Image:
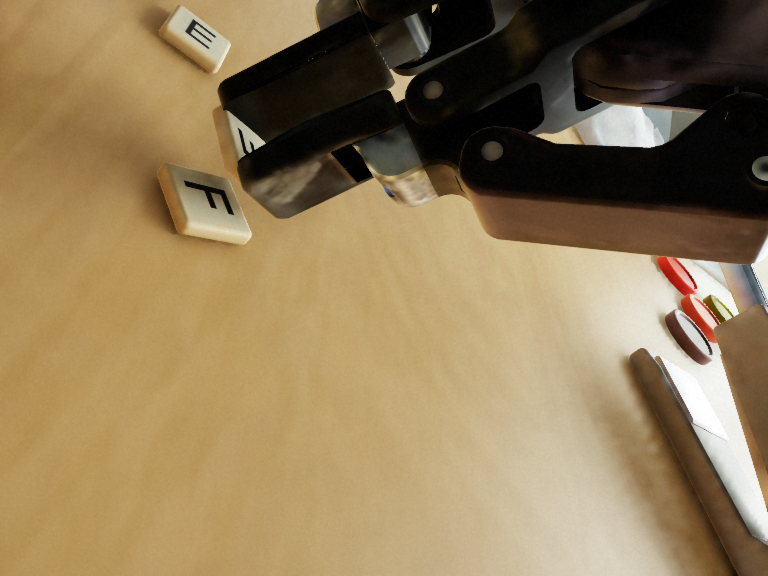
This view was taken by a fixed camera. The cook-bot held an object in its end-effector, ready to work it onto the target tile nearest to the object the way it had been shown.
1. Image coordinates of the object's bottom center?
(239, 159)

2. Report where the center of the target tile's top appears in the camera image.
(209, 198)

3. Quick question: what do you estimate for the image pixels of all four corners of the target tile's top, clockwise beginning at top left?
(162, 158), (230, 177), (255, 236), (185, 223)

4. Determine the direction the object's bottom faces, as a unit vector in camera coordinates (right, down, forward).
[-0.88, 0.42, 0.24]

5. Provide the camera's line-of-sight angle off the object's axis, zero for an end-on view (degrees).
71

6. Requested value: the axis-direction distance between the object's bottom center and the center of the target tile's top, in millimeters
7

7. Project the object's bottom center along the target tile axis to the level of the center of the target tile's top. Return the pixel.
(222, 180)

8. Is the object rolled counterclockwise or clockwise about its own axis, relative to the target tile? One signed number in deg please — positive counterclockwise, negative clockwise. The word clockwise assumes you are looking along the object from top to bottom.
-5

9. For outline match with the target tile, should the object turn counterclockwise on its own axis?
Yes

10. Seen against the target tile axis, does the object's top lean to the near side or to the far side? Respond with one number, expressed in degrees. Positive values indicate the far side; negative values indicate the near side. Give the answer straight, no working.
9

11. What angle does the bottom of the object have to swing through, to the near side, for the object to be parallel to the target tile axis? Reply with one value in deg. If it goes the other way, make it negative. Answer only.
-9

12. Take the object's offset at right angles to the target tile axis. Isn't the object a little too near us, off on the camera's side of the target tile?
No

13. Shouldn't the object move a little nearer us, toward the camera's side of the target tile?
Yes

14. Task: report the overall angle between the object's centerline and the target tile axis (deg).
22
